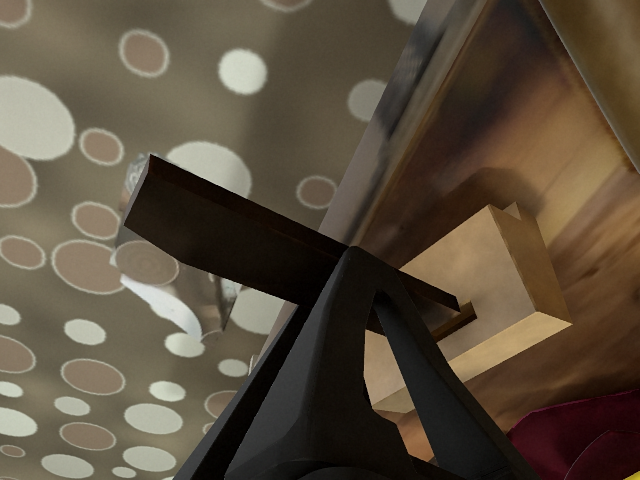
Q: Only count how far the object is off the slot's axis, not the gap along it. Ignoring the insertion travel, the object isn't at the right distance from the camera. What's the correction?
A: Bring it closer to the camera.
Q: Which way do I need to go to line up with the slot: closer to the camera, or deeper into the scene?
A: Closer to the camera.
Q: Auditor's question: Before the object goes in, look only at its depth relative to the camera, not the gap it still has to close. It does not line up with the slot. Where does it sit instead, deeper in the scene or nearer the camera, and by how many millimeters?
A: Deeper in the scene, 2.1 mm
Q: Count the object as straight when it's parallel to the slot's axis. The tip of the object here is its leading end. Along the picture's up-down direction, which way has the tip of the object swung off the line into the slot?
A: Downward
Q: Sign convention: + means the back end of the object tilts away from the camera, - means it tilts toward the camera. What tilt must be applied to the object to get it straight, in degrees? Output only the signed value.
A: -6
